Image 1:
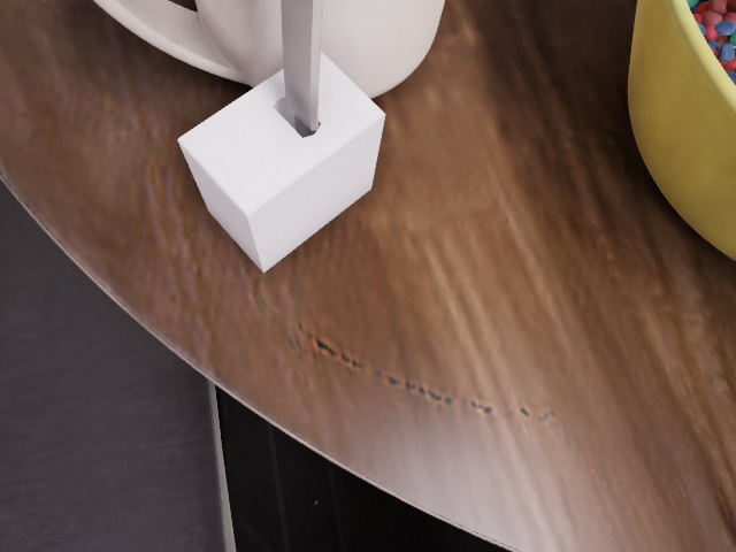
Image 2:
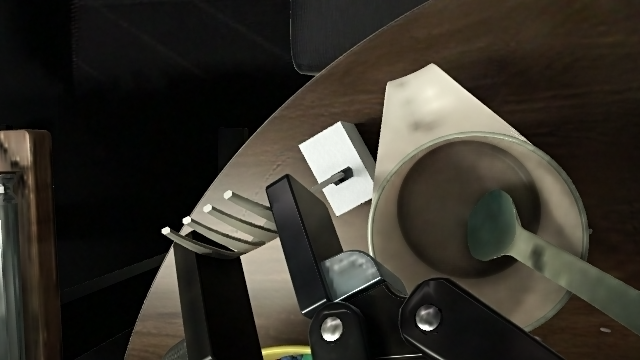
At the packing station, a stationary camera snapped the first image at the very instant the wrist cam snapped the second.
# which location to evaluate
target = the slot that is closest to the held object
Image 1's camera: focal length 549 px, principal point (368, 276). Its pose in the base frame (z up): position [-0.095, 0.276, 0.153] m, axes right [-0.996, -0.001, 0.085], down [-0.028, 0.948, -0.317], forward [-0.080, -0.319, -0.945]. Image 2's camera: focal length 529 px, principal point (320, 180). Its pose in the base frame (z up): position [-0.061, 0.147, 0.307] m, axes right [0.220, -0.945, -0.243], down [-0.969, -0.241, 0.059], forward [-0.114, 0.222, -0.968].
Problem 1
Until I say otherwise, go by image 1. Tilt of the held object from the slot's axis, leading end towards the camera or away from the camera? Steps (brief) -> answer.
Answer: If it were straight, the held object would be seen about 35° from end-on
It's seen about 37° from end-on
Its tail end leans 37 - 35 = 2° away from the camera, so its leading end points towards the camera
Final answer: towards
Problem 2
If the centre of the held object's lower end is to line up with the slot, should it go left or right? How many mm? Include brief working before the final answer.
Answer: Leading end at (302, 117), slot at (297, 115)
Gap along the axis ≈ 2.7 mm
Pushed straight in, it lands at (303, 124)
Its miss has a component of 5.4 px right
Scale that way ≈ 4.2 px/mm
Offset = 5.4 / 4.2 = 1.3 mm
Final answer: 1.3 mm left
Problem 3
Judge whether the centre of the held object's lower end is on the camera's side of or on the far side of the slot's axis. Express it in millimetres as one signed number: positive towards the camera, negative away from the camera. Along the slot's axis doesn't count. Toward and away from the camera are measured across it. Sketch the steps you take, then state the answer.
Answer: Image 1: leading end at (302, 117), slot at (297, 115)
Image 2: leading end at (336, 178), slot at (342, 176)
Let g be the gap along the axis, d the offset away from image 1's camera, and s the offset to the right in image 1
s ≈ 1.3 mm
In image 1 it looks -0.5 mm out along the axis: 0.57 g + 0.82 d - 0.01 s = -0.5
In image 2 it looks 3.2 mm out along the axis: 0.21 g - 0.9 d + 0.38 s = 3.2
Solving: g = 2.6 mm, d = -2.4 mm
Final answer: +2.4
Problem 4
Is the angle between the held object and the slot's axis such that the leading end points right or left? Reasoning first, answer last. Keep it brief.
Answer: Leading end at (302, 117)
30 mm back along its center line: (305, 15)
If it were straight, that would be at (298, 20)
The difference has a component of 7.3 px right
At about 5.48 px/mm, that's 7.3 / 5.48 = 1.3 mm
Its tail end leans asin(1.3 / 30) = 2° that way, so its leading end points left
Final answer: left
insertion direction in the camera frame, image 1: [-0.08, 0.32, 0.94]
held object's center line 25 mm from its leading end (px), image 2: (327, 183)
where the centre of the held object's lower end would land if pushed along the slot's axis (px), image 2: (337, 177)
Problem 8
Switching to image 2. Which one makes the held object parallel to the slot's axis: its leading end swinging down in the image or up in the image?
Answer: down
